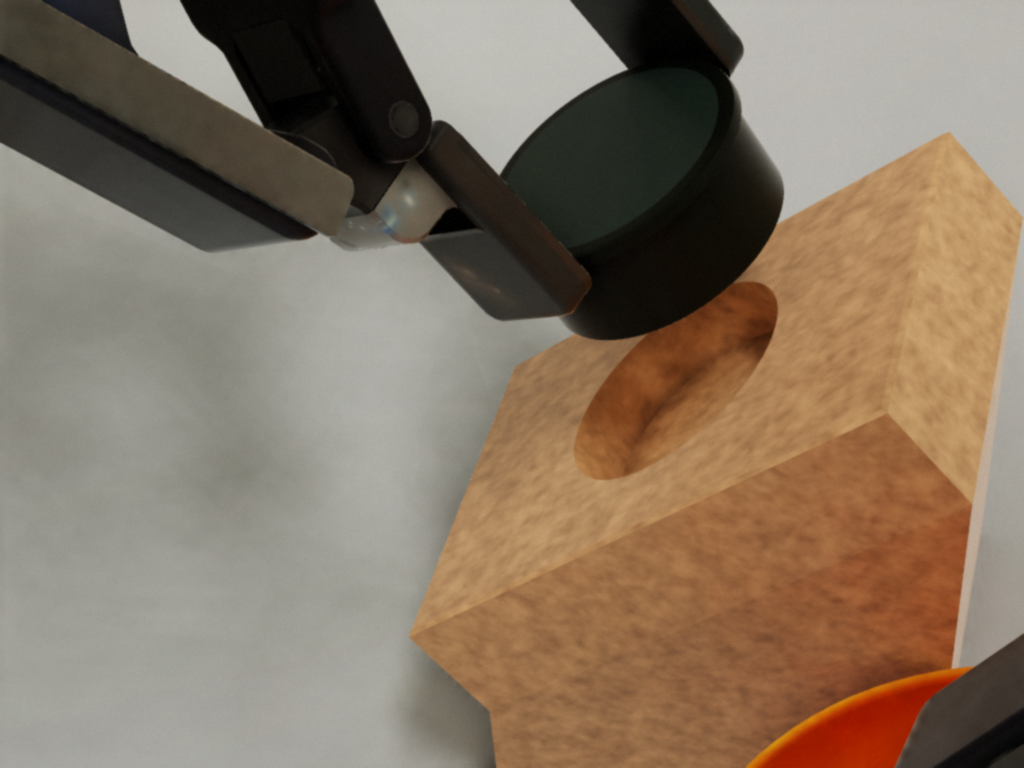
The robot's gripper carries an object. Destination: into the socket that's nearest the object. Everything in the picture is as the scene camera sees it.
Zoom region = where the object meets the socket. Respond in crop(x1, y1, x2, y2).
crop(494, 110, 1024, 640)
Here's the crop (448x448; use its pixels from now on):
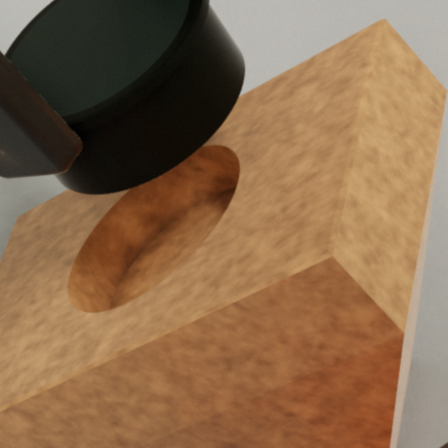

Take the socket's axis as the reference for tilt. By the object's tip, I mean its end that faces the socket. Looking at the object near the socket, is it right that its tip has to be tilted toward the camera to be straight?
Yes

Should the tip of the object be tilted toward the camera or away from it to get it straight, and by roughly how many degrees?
Toward the camera, 11°

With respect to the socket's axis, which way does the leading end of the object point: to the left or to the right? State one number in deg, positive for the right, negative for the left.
-6

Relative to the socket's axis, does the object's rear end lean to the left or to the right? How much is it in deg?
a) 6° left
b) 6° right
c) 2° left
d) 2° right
b

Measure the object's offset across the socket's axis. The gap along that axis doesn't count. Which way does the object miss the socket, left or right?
right

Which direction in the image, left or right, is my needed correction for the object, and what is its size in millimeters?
Left, 14.9 mm
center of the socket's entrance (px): (151, 227)
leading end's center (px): (146, 112)
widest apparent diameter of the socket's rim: 222 px
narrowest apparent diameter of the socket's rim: 90 px
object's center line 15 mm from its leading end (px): (107, 58)
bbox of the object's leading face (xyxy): [51, 32, 245, 195]
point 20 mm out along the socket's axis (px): (86, 160)
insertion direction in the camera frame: [0.66, 0.66, 0.36]
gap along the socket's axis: 18.7 mm
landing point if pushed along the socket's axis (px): (206, 176)
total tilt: 13°
